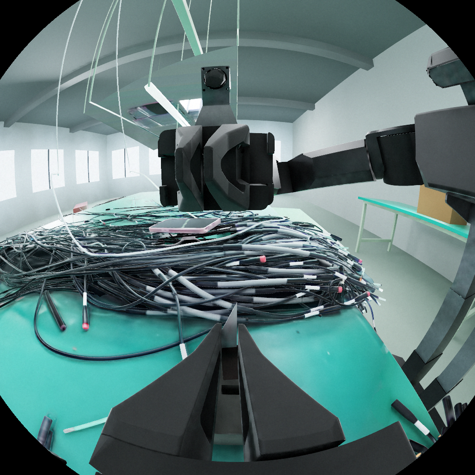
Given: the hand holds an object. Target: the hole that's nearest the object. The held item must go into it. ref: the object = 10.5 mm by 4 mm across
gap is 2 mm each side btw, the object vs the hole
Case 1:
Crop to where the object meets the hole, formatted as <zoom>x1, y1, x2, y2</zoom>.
<zoom>180, 330, 280, 430</zoom>
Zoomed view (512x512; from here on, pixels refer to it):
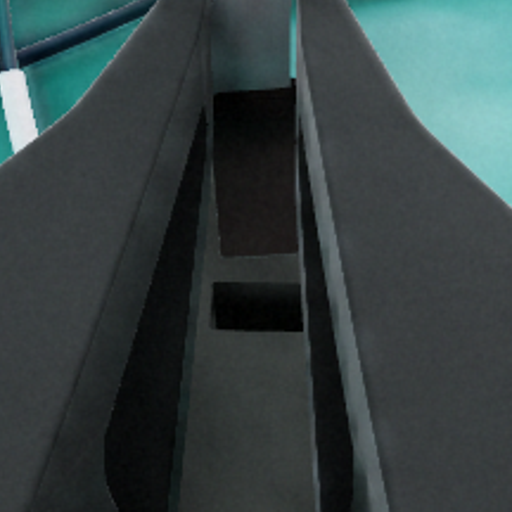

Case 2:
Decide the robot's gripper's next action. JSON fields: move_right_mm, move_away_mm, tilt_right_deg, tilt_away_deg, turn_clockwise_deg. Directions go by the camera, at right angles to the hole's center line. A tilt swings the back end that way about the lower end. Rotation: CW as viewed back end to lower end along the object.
{"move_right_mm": 0.3, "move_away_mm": -4.1, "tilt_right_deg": 0, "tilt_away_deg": -3, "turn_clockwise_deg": 6}

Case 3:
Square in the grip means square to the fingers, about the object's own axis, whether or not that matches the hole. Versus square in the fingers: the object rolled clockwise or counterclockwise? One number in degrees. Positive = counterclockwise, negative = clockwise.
6

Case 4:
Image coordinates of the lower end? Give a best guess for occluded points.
[261, 247]

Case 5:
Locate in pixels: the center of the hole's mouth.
[265, 306]

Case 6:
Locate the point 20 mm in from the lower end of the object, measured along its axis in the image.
[257, 159]

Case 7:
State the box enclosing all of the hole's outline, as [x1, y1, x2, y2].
[209, 281, 320, 331]

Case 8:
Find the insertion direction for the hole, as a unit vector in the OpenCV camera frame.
[-0.01, 0.95, 0.32]

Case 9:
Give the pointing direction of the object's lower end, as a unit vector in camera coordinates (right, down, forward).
[0.00, 0.96, 0.28]

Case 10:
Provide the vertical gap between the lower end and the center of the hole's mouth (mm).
10.0

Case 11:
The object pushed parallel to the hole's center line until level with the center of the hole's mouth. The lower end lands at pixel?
[261, 282]

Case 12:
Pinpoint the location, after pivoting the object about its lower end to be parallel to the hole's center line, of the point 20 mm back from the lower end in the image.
[258, 165]

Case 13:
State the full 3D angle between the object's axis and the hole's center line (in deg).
3
